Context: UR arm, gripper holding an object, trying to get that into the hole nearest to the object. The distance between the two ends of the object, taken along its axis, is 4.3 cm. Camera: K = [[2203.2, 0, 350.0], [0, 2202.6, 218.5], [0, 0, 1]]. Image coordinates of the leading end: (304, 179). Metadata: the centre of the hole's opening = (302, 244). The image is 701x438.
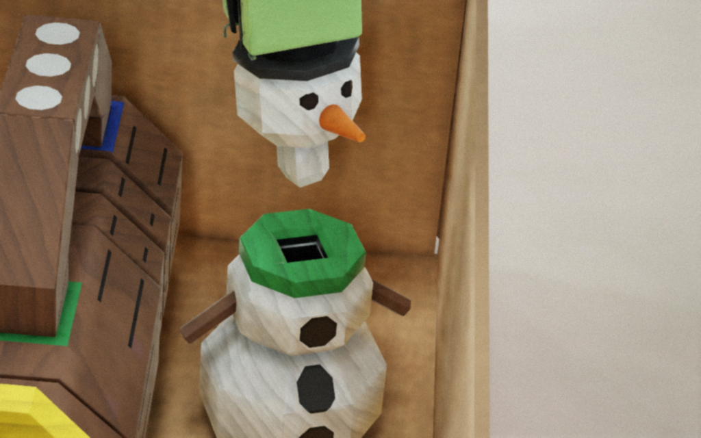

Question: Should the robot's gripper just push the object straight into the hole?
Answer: No. Tilt the object's rear end 7.0 degrees right and 5.4 degrees towards the camera, pivoting on its leading end. Roll it 15.9 degrees clockwise, as seen from its rear end. Shift the object 1 mm right and 3 mm towards the camera. Then guide it straight in.

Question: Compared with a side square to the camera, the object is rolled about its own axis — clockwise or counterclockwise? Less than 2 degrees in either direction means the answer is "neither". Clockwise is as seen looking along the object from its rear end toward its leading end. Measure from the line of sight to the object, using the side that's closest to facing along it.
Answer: Counterclockwise
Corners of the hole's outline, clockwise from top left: (272, 232), (319, 227), (333, 255), (286, 261)
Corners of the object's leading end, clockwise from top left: (282, 178), (309, 168), (326, 181), (299, 190)
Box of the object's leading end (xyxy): [282, 168, 326, 190]
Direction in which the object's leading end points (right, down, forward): [0.04, 0.87, 0.50]
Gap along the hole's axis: 15 mm
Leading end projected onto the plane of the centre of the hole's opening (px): (299, 236)
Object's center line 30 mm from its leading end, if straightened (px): (313, 57)
